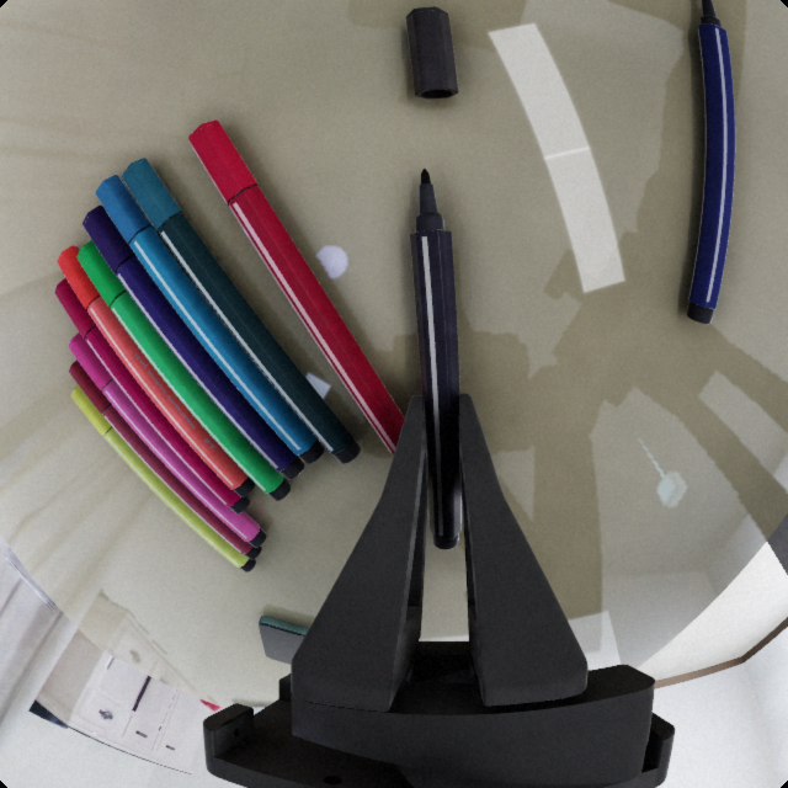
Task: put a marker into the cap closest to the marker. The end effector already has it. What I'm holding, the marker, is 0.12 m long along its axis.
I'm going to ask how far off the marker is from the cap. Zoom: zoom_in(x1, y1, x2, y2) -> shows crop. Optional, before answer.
zoom_in(270, 60, 550, 340)
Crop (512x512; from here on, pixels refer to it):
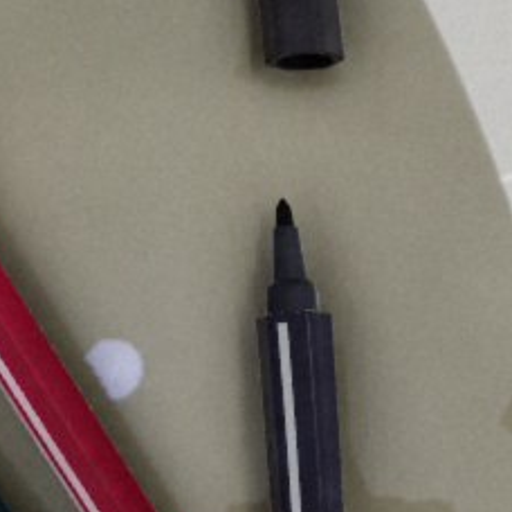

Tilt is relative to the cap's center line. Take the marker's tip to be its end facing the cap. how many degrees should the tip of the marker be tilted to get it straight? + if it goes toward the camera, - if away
+8°

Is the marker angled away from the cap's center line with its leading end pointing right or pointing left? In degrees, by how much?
left, 1 degree

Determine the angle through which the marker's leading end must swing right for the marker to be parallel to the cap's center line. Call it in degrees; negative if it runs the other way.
+1

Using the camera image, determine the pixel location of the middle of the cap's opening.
[304, 61]

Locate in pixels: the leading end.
[282, 198]

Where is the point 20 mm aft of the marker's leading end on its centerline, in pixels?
[294, 330]

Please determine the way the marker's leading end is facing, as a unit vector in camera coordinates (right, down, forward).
[-0.09, -0.93, -0.34]

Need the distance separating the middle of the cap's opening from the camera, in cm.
11.0 cm

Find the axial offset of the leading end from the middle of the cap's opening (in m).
0.021 m

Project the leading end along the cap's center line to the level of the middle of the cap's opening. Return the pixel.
[269, 63]

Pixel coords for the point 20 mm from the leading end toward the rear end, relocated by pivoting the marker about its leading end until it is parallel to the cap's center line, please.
[292, 330]
